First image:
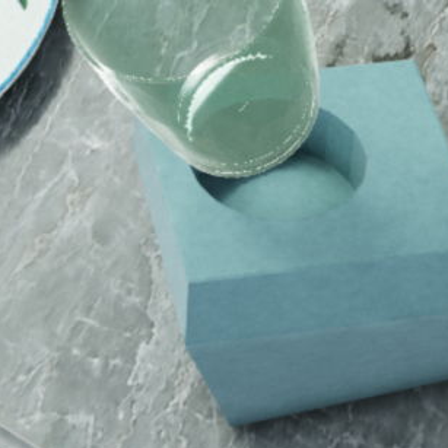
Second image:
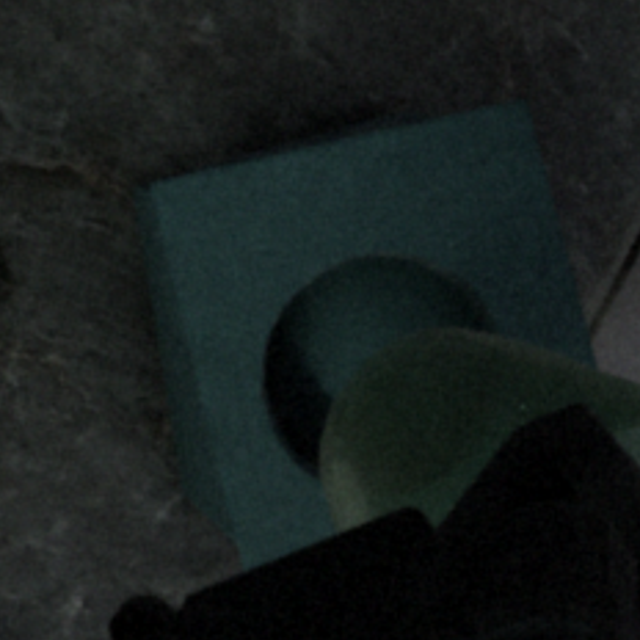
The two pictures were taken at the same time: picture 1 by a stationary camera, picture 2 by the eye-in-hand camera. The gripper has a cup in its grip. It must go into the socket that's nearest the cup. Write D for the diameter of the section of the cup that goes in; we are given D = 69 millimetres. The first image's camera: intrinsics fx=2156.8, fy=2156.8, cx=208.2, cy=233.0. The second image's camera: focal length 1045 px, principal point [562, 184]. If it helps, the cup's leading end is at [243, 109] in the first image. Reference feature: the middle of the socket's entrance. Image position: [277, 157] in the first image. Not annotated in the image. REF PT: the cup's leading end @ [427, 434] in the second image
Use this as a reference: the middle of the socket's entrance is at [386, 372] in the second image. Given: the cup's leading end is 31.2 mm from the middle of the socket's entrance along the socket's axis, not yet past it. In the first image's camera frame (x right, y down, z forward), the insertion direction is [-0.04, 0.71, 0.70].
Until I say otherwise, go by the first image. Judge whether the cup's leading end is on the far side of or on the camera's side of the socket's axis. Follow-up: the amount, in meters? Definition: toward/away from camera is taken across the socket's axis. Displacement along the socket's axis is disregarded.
Camera's side, 0.0087 m
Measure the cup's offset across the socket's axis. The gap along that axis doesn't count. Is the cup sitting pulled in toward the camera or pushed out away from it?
Pulled in toward the camera, 8.7 mm.
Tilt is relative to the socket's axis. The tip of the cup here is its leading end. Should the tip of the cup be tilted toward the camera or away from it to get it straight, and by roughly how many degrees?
Toward the camera, 20°
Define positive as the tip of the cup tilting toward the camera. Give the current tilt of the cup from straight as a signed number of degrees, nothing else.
-20
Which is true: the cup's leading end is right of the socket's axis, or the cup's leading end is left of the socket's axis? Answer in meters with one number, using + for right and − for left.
-0.0143
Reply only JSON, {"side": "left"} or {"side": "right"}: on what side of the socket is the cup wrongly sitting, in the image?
{"side": "left"}
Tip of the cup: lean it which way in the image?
Left
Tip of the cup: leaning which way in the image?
Right
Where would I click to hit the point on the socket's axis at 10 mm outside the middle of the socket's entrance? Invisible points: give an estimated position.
[279, 138]
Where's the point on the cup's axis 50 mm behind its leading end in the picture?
[208, 41]
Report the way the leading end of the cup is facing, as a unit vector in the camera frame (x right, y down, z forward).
[0.27, 0.44, 0.86]
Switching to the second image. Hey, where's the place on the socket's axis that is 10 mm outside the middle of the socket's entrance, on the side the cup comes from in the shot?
[389, 374]
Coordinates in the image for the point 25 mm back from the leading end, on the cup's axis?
[470, 474]
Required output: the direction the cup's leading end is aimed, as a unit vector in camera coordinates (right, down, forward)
[-0.53, -0.19, 0.83]
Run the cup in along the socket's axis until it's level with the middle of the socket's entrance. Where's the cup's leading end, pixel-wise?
[415, 422]
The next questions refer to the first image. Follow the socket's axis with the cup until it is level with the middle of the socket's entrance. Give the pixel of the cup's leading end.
[239, 169]
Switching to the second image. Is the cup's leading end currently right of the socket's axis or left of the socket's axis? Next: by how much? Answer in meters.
Right, 0.0087 m
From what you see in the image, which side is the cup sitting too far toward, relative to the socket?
The right
